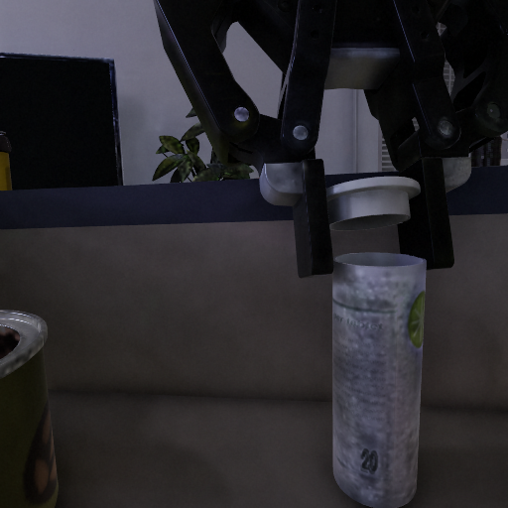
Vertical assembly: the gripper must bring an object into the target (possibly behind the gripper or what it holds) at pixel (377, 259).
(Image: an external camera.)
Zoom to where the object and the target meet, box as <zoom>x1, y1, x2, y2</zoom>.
<zoom>250, 110, 440, 300</zoom>
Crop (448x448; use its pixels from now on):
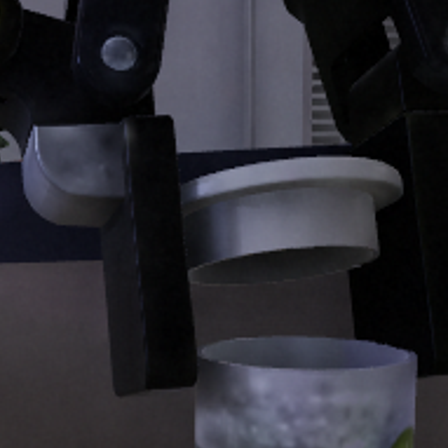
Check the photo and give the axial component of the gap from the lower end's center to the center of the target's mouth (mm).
11.8 mm
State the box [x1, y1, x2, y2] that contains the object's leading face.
[182, 245, 379, 285]
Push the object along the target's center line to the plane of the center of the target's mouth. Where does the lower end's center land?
(276,347)
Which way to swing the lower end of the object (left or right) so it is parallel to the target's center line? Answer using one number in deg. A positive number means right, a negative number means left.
-7
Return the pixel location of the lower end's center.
(277,267)
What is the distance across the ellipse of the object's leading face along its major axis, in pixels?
199 px
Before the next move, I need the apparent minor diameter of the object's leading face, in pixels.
33 px
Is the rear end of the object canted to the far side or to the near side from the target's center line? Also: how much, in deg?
Far side, 14°
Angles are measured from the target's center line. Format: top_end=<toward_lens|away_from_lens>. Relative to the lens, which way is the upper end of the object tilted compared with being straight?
top_end=away_from_lens
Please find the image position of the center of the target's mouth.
(301,352)
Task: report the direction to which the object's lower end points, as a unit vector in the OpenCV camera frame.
[0.07, 0.99, -0.12]
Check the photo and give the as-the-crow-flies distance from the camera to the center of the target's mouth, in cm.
12.8 cm
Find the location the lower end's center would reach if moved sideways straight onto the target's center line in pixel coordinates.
(303,268)
